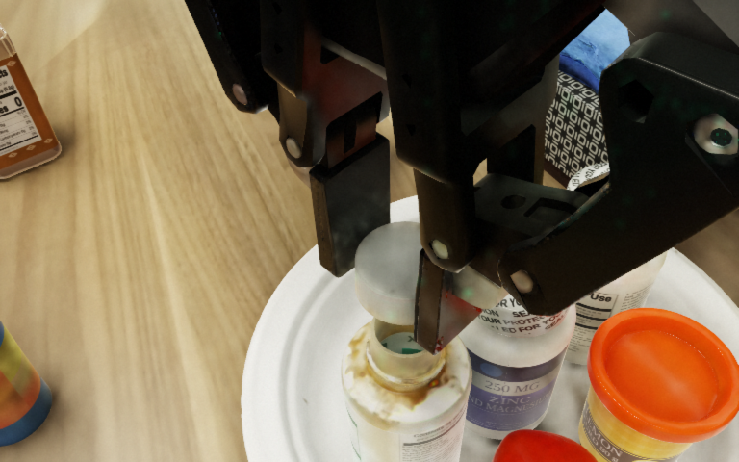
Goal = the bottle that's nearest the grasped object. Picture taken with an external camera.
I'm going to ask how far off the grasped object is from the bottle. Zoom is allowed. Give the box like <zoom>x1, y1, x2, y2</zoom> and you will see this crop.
<zoom>320, 220, 520, 420</zoom>
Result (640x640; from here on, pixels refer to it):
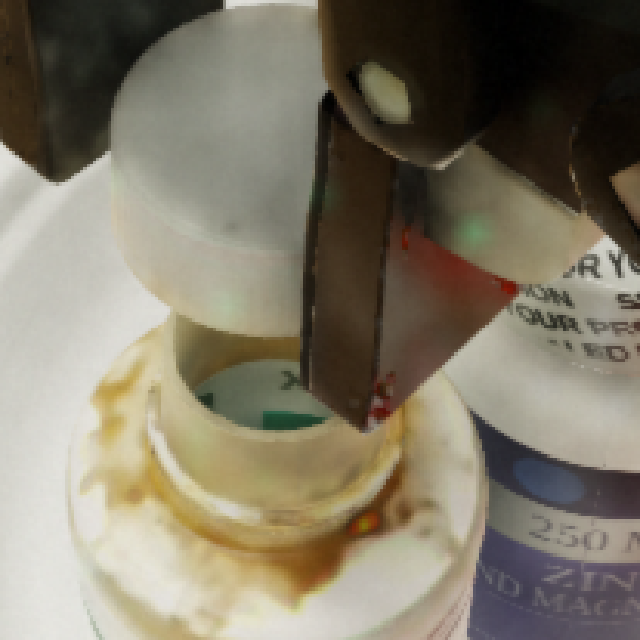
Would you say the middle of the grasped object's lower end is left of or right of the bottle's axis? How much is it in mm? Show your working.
Bottom at [271, 206], bottle at [275, 342]
Gap along the axis ≈ 24.6 mm
Pushed straight on, it lands at [269, 376]
Its miss has a component of 5.8 px left
Scale that way ≈ 10.83 px/mm
Offset = 5.8 / 10.83 = 0.5 mm
Answer: 0.5 mm left
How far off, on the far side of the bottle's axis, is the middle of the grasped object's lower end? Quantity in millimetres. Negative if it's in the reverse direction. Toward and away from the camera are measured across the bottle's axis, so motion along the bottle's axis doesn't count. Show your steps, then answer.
Bottom at [271, 206], bottle at [275, 342]
Gap along the axis ≈ 24.6 mm
Pushed straight on, it lands at [269, 376]
Its miss has a component of 33.4 px toward the camera
Scale that way ≈ 8.95 px/mm
Offset = 33.4 / 8.95 = 3.7 mm
Answer: -3.7
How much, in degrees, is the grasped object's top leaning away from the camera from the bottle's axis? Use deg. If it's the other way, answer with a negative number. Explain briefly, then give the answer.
Bottom at [271, 206]
10 mm back along its center line: [273, 128]
If it were straight, that would be at [273, 127]
The difference has a component of 1.0 px toward the camera
At about 9.4 px/mm, that's 1.0 / 9.4 = 0.1 mm
Its top leans asin(0.1 / 10) = 1° that way, so its bottom points away from the camera
Answer: -1
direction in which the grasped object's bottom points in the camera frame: [0.03, 0.68, 0.73]
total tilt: 1°
